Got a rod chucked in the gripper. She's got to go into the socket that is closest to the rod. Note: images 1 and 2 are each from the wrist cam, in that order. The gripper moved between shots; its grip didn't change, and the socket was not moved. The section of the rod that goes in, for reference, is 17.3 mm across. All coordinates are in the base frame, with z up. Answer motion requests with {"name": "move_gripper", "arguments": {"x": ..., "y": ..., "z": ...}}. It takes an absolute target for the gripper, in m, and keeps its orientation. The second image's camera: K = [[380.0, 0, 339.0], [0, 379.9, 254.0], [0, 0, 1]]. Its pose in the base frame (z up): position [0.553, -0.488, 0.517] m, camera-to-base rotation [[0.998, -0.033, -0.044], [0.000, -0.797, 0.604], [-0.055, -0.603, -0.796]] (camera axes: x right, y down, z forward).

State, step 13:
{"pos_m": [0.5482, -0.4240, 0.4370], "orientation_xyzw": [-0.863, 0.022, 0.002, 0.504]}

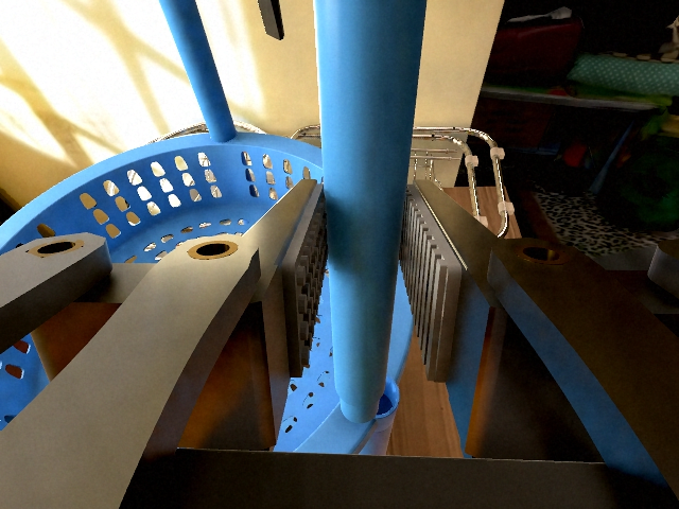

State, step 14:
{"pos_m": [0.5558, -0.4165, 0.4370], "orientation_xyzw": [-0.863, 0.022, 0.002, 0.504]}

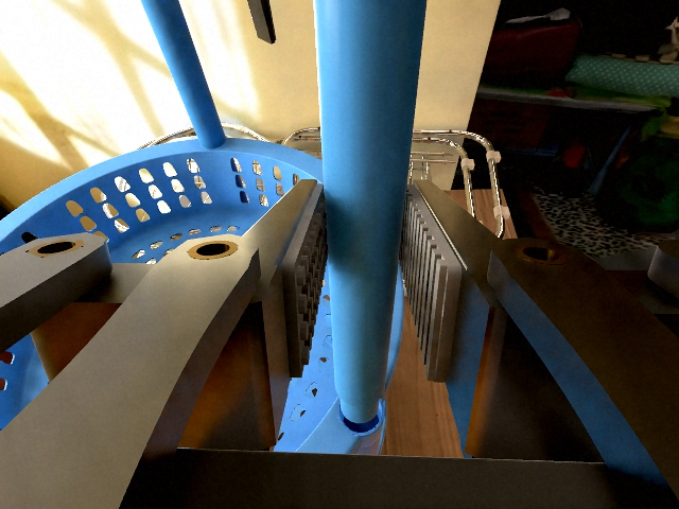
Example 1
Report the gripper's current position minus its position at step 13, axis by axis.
[0.0076, 0.0075, 0.0000]
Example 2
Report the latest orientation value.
[-0.863, 0.022, 0.002, 0.504]
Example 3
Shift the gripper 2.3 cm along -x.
{"name": "move_gripper", "arguments": {"x": 0.5328, "y": -0.4165, "z": 0.4370}}
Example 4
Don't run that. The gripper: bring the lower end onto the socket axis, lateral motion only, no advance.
{"name": "move_gripper", "arguments": {"x": 0.5562, "y": -0.4164, "z": 0.4370}}
